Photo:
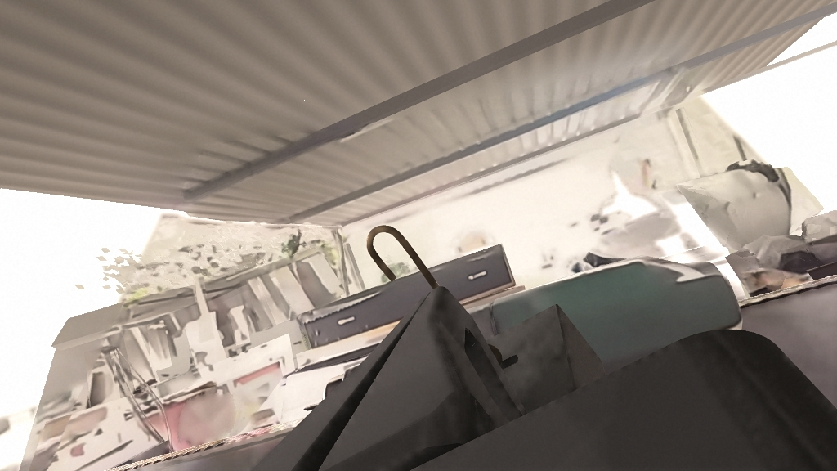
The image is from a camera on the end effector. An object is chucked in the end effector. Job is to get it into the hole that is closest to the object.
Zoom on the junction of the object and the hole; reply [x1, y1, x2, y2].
[440, 330, 540, 430]
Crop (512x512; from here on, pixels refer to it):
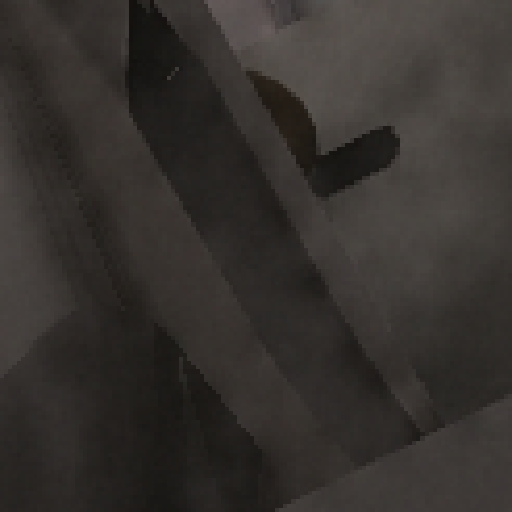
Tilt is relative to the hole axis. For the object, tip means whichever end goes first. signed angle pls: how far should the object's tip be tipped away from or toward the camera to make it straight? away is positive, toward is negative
+11°
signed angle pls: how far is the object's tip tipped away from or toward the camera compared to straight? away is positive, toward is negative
-11°
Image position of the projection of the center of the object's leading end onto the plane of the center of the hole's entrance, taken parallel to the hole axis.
(292,203)
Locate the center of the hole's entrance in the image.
(322,177)
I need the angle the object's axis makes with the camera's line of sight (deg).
67 degrees
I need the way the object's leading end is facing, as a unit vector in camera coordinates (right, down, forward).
[0.61, 0.79, 0.08]
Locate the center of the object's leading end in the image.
(288,198)
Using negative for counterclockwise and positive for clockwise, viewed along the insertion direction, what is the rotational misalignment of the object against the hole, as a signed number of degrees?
+7°
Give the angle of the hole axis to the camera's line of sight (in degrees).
57 degrees
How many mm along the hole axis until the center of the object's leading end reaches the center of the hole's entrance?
0.4 mm
